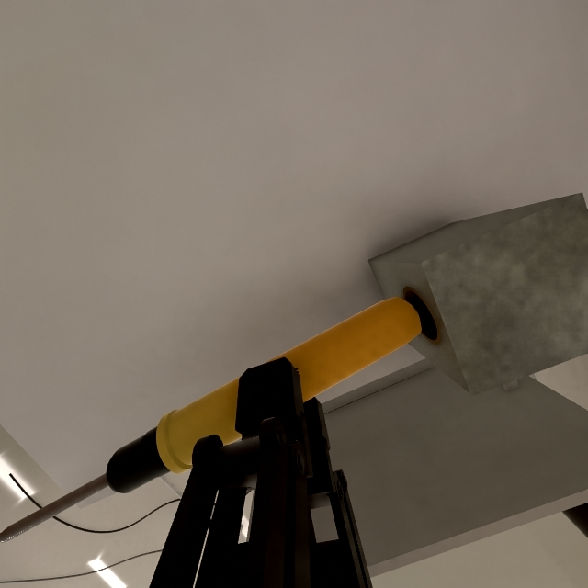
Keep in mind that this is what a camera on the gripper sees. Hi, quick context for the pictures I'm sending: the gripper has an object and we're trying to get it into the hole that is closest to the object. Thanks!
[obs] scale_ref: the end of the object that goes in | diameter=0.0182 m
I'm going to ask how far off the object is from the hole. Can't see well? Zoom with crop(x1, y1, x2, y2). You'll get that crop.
crop(260, 210, 460, 410)
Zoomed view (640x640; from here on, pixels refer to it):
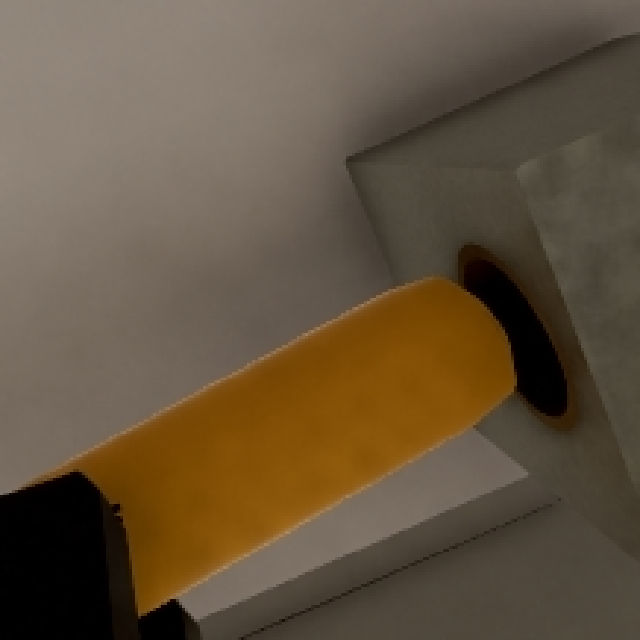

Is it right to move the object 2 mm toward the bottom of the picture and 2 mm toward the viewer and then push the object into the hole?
Not yet. Swing the object's tail end 6° toward the top of the picture and 6° away from the viewer, pivoting on its leading end. Then make that move, and slide it straight in.

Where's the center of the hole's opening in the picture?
(511, 335)

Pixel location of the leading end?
(480, 327)

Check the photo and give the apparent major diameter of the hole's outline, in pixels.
181

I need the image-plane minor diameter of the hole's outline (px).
58

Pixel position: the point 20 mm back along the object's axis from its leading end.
(334, 408)

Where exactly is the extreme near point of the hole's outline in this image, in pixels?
(542, 324)

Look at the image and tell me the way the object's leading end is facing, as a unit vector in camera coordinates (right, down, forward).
[0.88, -0.47, 0.04]

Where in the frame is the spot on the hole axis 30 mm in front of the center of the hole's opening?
(269, 436)

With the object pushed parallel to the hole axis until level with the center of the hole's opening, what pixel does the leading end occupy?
(496, 321)

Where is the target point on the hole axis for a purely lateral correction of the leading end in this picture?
(495, 342)
